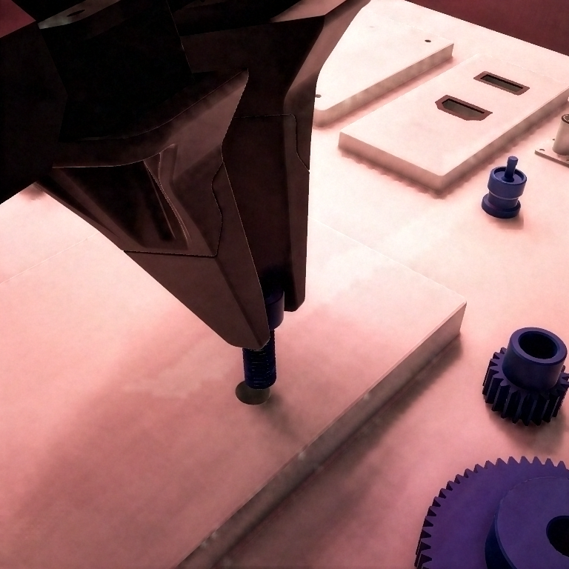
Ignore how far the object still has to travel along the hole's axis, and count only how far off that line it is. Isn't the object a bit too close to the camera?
No

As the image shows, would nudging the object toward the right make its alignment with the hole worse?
Yes

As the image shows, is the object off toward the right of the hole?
Yes

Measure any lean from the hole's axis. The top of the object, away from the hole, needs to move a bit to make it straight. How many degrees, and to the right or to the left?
3.9° to the right

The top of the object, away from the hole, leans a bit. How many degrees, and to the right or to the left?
3.9° to the left
